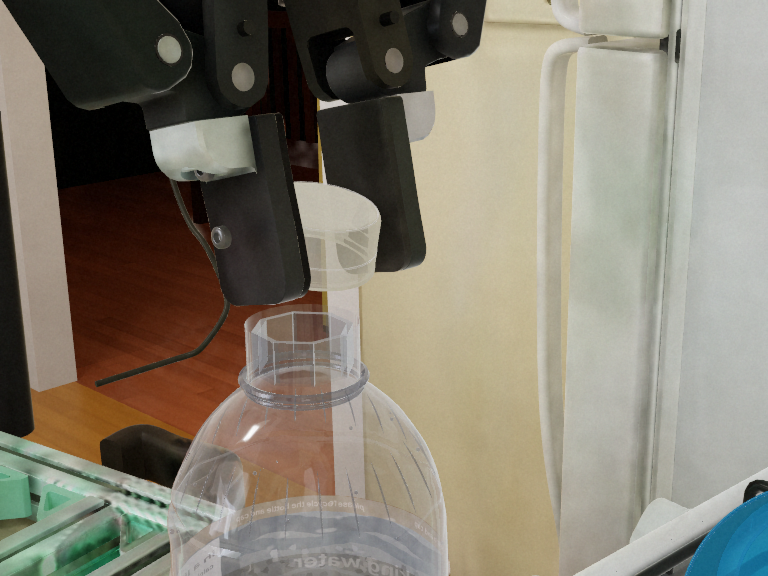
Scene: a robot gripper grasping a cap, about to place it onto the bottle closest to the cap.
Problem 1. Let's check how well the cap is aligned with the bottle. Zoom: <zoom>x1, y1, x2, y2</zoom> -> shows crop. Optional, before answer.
<zoom>200, 160, 460, 420</zoom>
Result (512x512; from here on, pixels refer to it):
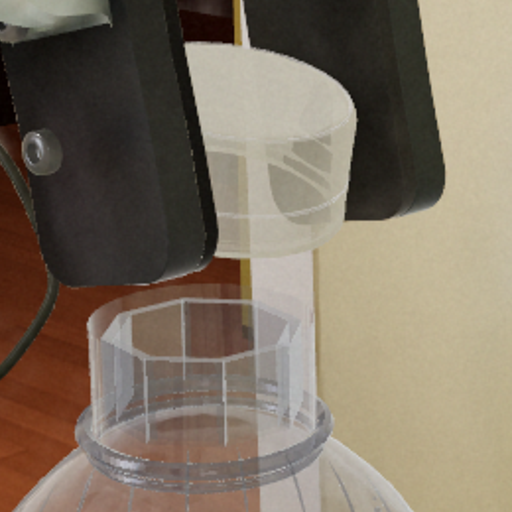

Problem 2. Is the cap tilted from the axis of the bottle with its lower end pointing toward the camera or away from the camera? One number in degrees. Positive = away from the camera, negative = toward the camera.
10

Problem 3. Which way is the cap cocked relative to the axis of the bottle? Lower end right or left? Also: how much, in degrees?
9° left

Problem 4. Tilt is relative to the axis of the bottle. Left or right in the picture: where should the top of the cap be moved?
Left

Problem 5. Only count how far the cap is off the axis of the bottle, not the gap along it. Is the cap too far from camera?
Yes

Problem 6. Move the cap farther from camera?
No

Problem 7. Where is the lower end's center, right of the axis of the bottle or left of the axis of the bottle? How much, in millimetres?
2.4 mm right

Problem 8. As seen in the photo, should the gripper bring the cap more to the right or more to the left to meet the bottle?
It should bring it more to the left.

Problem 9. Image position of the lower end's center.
[219, 199]

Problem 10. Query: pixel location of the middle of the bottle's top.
[201, 329]

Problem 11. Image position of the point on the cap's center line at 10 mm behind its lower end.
[231, 116]

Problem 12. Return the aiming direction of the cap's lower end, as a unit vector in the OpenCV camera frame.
[-0.16, 0.88, 0.44]

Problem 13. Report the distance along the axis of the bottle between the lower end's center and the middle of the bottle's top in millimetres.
13.2 mm

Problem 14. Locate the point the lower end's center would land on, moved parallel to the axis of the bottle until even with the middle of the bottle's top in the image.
[222, 313]
